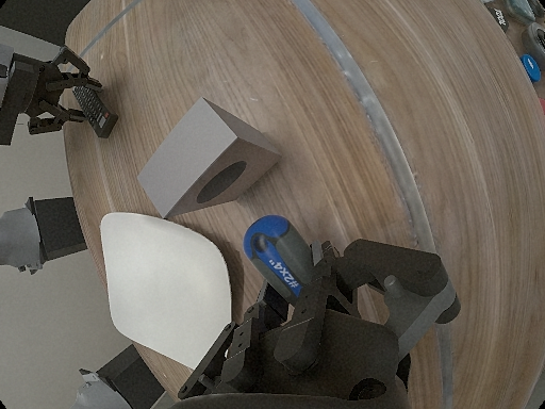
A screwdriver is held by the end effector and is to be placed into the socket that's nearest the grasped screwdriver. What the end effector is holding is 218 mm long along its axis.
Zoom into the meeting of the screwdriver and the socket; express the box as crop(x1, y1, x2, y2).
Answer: crop(140, 150, 370, 380)
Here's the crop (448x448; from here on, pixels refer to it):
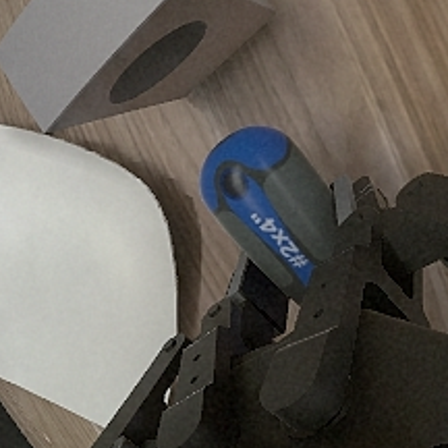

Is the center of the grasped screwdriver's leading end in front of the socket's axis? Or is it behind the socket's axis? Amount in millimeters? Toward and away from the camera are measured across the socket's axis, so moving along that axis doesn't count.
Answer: Hard to tell from this view: somewhere between 2 mm in front and 9 mm behind. I'd look again from closer, or from another side.

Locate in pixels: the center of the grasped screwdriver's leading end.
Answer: (222, 139)

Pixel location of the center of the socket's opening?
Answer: (158, 63)

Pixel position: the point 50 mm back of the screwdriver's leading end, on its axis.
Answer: (312, 251)

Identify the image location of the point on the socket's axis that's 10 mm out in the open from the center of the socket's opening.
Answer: (176, 85)

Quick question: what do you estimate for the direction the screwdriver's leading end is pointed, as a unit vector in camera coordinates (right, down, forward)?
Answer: [-0.62, -0.77, 0.11]

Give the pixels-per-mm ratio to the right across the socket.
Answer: 2.9

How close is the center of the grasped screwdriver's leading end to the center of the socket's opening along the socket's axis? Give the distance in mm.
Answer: 35 mm

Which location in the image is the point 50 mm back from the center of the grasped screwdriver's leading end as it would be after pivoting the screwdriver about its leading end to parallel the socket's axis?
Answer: (314, 248)

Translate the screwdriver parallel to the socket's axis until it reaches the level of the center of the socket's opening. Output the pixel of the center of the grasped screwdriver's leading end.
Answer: (161, 64)
